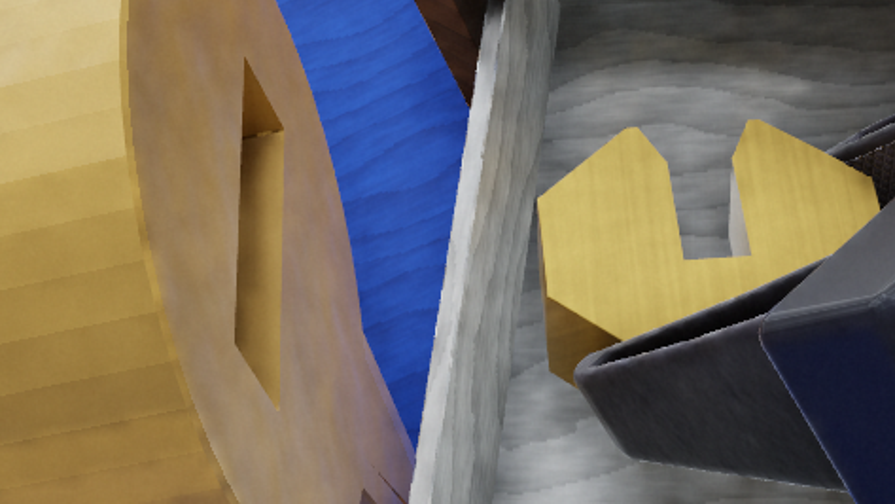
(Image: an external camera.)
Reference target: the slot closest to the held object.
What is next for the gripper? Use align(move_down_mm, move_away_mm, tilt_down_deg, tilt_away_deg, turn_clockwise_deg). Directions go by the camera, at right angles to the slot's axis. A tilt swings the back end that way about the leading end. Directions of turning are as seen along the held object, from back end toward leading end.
align(-14.2, -21.1, -8, -12, -8)
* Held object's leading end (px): (542, 284)
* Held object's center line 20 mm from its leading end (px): (696, 274)
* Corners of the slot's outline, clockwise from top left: (244, 55), (284, 129), (278, 413), (234, 343)
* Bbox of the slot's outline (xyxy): [234, 55, 284, 413]
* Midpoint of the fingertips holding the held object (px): (726, 290)
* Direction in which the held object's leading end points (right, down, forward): [-1.00, 0.07, 0.02]
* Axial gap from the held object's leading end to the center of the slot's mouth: 0.0296 m
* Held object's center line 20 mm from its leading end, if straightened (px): (693, 254)
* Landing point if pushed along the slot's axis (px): (327, 328)
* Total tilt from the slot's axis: 14°
